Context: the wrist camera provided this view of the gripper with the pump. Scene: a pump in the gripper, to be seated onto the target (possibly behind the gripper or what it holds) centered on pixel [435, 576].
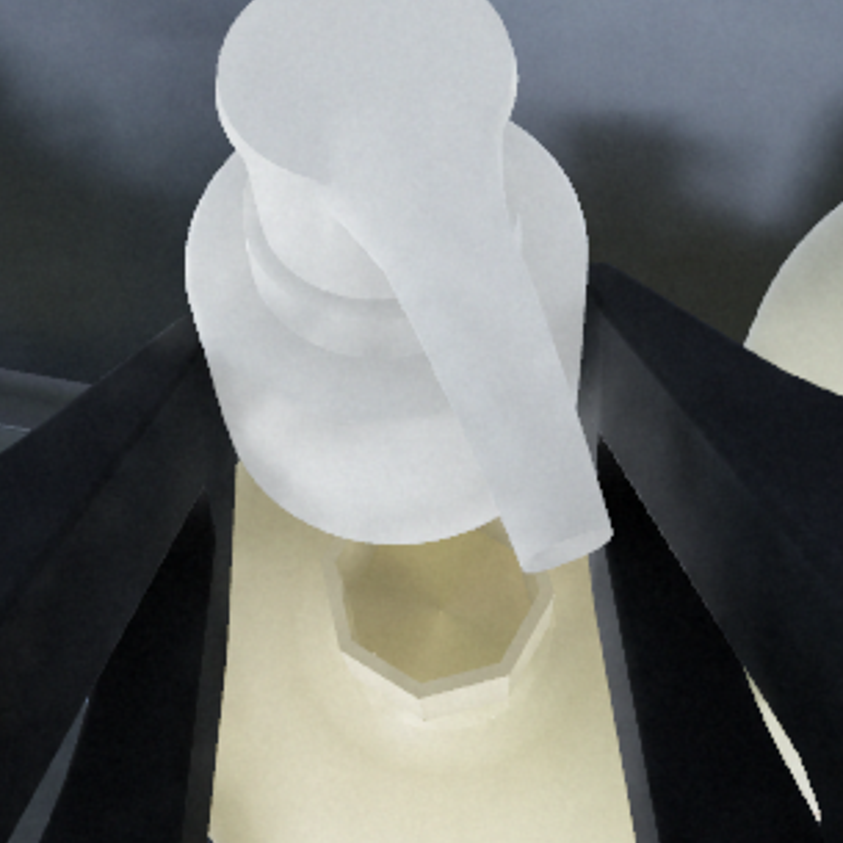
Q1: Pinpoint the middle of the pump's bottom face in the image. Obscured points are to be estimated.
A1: (400, 373)
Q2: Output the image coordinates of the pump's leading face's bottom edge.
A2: (397, 544)
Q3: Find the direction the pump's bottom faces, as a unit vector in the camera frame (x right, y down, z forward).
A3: [0.04, 0.56, 0.83]
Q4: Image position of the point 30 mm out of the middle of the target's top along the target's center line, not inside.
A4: (422, 494)
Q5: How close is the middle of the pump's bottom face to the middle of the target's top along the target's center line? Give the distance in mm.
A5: Can't tell exactly when looking along the axis: probably 31 to 47 mm. A side view would settle it.
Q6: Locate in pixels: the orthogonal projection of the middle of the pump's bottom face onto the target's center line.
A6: (418, 471)
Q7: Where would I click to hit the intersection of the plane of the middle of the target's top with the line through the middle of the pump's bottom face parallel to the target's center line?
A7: (421, 497)
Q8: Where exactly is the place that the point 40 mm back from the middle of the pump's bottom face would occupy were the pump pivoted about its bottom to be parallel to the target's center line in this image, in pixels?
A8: (358, 126)
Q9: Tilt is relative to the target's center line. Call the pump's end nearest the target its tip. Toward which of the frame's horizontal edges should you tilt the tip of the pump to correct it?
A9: Toward the top edge
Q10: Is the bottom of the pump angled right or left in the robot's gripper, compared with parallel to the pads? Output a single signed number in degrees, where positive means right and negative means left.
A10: +1
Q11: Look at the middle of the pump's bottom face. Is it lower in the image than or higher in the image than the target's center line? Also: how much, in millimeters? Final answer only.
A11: Higher, 8.3 mm
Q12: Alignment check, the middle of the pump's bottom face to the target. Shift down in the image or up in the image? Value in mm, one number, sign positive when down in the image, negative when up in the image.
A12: +8.3
